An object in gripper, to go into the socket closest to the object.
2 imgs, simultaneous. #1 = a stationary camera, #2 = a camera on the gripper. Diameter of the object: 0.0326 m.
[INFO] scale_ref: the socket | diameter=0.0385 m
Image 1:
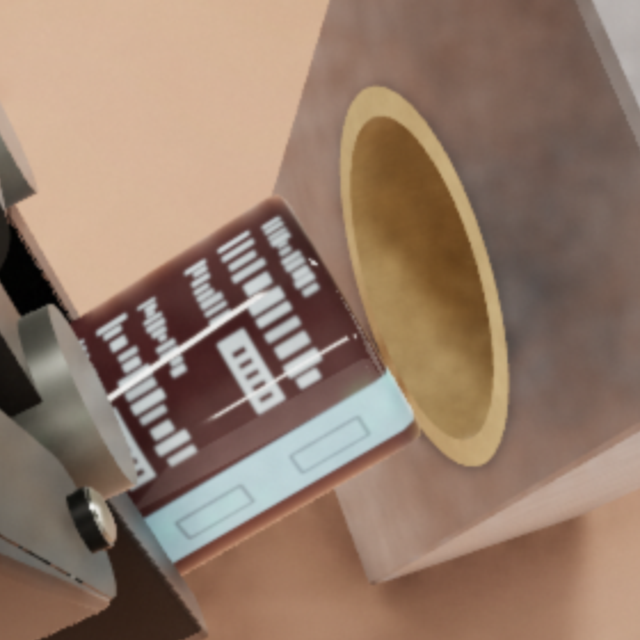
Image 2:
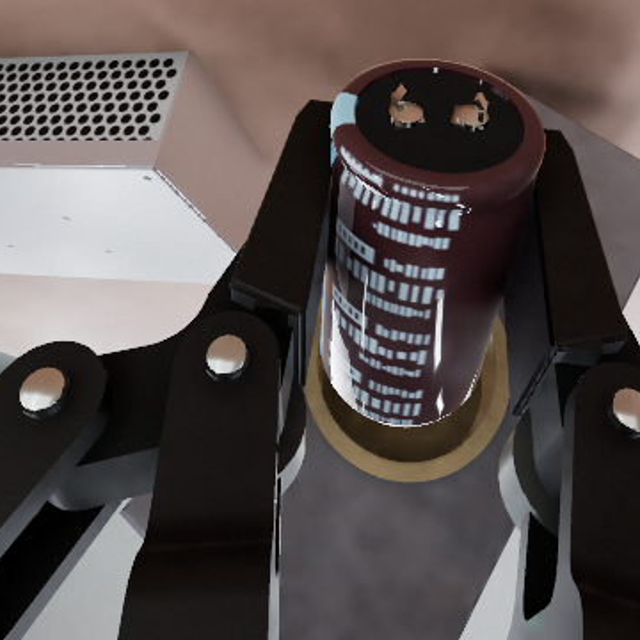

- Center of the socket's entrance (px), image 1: (415,282)
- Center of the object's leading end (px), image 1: (353,312)
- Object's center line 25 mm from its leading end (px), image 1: (169,424)
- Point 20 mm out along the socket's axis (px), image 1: (253,333)
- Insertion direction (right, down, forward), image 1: [0.95, -0.31, 0.08]
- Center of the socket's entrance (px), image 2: (406,357)
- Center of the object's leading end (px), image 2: (400,348)
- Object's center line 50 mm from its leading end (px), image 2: (430,166)
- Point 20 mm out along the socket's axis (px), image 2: (412,335)
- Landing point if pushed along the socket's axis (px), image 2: (398,357)
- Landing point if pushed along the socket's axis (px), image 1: (422,290)
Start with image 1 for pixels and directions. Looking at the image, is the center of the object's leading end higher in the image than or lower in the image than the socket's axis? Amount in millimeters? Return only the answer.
Lower, 1 mm
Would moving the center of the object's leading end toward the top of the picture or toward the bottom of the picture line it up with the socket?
Up
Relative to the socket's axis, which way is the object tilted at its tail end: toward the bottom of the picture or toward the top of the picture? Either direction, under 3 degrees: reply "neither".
Down
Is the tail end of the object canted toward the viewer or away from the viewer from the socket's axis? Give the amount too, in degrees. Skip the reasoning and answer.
Away, 16 degrees
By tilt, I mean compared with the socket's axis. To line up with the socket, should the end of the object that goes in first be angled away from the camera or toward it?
away
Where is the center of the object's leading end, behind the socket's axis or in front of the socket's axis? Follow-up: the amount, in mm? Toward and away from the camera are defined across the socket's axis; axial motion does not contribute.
In front, 1 mm
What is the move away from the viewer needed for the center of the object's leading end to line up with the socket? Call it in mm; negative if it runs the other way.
+1
